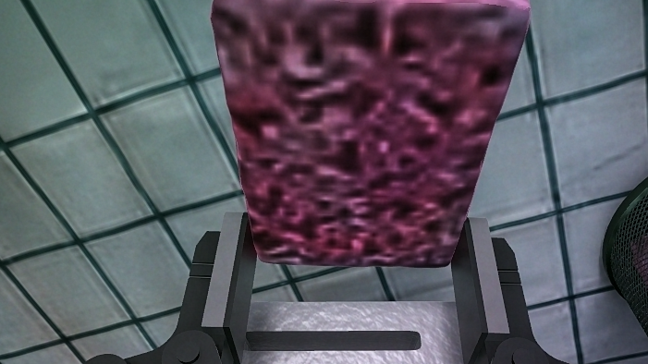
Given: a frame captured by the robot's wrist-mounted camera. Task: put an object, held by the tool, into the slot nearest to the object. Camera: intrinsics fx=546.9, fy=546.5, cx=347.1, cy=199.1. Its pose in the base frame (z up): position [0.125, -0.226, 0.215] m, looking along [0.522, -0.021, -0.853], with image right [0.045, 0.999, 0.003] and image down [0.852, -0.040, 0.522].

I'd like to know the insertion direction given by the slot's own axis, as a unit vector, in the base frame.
[0.87, -0.04, -0.49]
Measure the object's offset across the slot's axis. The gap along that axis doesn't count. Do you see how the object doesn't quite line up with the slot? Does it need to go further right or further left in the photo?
It needs to go further left.
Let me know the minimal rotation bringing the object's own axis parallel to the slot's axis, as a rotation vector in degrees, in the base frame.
[1, 10, 1]
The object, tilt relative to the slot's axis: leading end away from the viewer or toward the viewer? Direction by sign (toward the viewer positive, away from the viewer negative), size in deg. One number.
10
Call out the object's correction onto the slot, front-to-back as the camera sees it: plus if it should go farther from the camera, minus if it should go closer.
-16 mm
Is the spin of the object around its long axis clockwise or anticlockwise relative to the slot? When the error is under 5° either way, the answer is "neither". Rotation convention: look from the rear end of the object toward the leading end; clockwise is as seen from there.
neither
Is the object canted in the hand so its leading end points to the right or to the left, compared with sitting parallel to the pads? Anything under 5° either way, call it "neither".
neither
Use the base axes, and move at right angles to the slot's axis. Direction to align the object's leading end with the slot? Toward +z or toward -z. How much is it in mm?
15 mm +z
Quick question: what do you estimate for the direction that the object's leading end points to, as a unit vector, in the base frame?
[0.94, -0.06, -0.32]
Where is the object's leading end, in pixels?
(355, 262)
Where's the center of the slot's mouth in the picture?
(331, 340)
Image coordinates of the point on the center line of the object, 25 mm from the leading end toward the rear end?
(357, 212)
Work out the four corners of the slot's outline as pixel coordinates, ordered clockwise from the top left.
(242, 331), (420, 330), (421, 350), (240, 351)
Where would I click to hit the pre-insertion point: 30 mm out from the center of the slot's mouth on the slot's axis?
(328, 313)
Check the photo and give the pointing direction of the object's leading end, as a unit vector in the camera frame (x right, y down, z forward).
[-0.02, 0.64, 0.77]
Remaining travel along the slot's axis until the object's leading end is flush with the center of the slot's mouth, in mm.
30 mm
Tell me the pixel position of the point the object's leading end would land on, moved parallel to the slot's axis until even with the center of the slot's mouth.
(353, 294)
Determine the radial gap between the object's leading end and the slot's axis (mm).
18
